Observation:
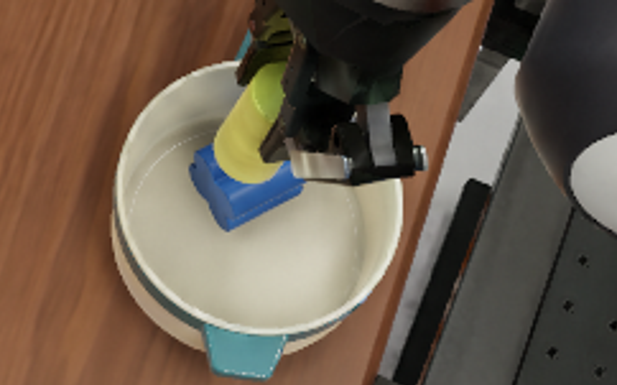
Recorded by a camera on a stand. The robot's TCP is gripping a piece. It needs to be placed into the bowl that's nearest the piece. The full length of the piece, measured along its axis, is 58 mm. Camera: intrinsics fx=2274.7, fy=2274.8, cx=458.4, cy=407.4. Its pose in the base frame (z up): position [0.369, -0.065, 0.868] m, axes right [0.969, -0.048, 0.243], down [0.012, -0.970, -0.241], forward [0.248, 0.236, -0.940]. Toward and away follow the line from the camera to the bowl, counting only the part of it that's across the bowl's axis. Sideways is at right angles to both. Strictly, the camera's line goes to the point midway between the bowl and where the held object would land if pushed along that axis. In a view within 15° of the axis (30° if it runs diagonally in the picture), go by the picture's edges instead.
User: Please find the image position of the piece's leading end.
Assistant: (247, 151)
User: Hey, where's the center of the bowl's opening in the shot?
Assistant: (262, 194)
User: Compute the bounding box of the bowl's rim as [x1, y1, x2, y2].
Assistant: [124, 65, 396, 327]
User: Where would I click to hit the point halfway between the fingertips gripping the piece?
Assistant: (272, 114)
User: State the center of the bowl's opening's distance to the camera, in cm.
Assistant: 98.9 cm
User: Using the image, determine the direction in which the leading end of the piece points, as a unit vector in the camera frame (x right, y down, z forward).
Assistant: [-0.37, 0.30, 0.88]
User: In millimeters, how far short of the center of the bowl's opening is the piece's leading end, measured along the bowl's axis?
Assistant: Hard to tell from this far: about 0 to 37 mm. A closer look would settle it.
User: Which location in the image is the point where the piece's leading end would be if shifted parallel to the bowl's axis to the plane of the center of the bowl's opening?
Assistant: (241, 165)
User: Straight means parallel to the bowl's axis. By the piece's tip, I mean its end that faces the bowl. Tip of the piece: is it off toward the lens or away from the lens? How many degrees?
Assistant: Toward the lens, 7°
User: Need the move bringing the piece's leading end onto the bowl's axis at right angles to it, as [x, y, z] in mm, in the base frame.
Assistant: [8.8, -13.1, 0.0]
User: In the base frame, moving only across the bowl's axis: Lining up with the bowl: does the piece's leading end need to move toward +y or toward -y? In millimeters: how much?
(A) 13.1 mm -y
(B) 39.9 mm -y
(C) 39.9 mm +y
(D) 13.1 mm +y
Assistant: A
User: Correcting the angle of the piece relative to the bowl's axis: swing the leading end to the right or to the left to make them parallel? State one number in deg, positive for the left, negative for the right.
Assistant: -5
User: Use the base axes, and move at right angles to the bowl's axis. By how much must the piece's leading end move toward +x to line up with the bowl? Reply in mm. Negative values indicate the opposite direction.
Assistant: 8.8
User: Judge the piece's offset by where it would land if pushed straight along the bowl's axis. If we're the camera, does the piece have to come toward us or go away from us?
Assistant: toward us
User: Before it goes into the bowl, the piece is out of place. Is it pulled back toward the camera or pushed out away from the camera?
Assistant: Pushed out
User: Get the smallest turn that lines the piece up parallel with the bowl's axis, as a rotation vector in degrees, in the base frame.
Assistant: [4, -8, 0]
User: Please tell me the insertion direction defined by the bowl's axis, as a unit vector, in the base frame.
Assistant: [0.00, 0.00, -1.00]
